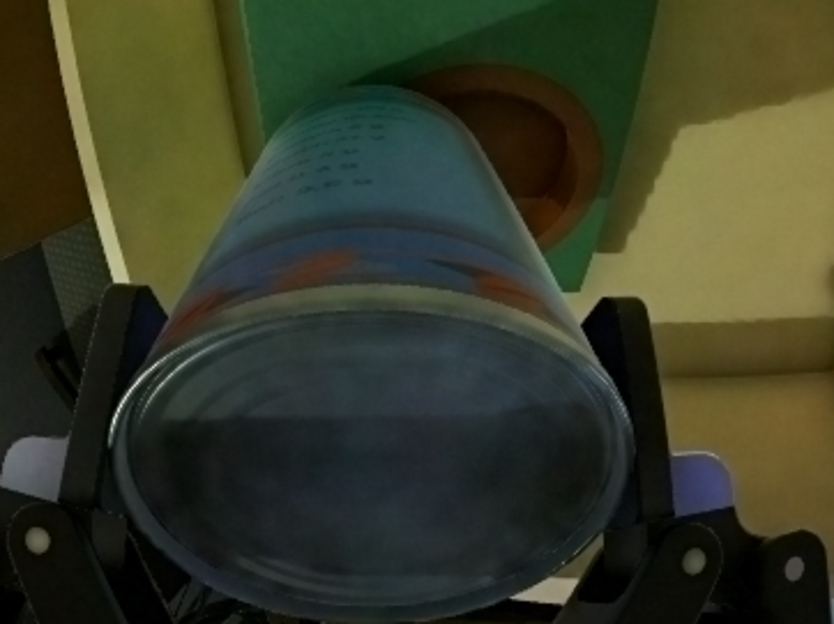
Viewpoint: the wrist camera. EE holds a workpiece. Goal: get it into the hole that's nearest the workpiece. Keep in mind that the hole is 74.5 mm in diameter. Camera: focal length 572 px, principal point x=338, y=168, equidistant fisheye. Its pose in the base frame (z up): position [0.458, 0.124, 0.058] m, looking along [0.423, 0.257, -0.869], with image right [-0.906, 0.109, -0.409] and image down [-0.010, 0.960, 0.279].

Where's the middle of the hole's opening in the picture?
x=472, y=186
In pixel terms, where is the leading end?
x=373, y=202
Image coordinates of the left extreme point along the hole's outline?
x=362, y=196
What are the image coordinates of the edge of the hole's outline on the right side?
x=578, y=175
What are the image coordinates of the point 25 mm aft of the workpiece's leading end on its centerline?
x=373, y=239
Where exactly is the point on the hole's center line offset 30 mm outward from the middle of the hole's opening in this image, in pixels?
x=484, y=250
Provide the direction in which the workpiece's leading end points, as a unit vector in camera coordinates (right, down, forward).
[0.06, -0.33, 0.94]
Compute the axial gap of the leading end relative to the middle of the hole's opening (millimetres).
15.4
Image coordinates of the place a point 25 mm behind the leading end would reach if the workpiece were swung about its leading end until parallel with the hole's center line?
x=372, y=262
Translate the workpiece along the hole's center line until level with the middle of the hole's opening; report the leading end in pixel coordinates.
x=373, y=171
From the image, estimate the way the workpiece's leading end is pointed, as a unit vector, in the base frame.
[0.35, -0.07, -0.93]
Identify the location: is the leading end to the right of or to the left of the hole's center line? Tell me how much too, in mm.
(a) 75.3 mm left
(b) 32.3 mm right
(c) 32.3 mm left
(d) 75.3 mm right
c
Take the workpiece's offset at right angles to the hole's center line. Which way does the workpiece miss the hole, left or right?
left
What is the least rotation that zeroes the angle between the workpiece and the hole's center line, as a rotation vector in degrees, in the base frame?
[-17, 2, -7]
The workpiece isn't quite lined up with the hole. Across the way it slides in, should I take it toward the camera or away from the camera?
away
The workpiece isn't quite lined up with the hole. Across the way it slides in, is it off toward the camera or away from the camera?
toward
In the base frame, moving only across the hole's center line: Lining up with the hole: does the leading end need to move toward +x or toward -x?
-x
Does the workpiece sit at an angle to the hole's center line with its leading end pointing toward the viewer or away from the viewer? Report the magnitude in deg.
18° away
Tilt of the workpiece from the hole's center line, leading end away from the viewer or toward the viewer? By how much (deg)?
18° away
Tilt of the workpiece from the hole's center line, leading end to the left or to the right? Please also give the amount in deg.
3° left
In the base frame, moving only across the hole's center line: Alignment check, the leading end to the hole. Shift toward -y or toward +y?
+y
